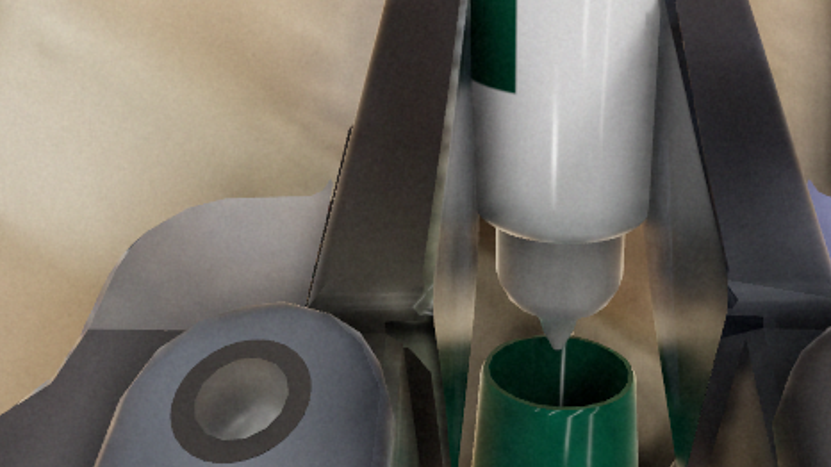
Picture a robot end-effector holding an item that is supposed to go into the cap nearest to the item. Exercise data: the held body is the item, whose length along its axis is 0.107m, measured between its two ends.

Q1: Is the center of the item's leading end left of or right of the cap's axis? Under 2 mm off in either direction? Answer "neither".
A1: neither
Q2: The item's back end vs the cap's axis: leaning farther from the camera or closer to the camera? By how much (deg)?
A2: closer, 8°
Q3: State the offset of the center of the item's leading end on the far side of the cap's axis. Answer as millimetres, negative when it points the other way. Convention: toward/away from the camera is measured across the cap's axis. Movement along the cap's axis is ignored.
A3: -2
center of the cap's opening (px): (558, 369)
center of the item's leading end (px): (557, 346)
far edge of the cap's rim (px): (560, 336)
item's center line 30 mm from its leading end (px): (571, 48)
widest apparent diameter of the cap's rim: 140 px
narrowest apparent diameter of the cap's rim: 71 px
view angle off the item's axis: 54°
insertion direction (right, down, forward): [-0.04, 0.98, 0.19]
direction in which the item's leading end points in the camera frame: [-0.03, 0.94, 0.33]
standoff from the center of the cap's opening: 4 mm
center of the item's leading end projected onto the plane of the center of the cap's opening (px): (555, 381)
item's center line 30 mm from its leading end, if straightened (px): (573, 38)
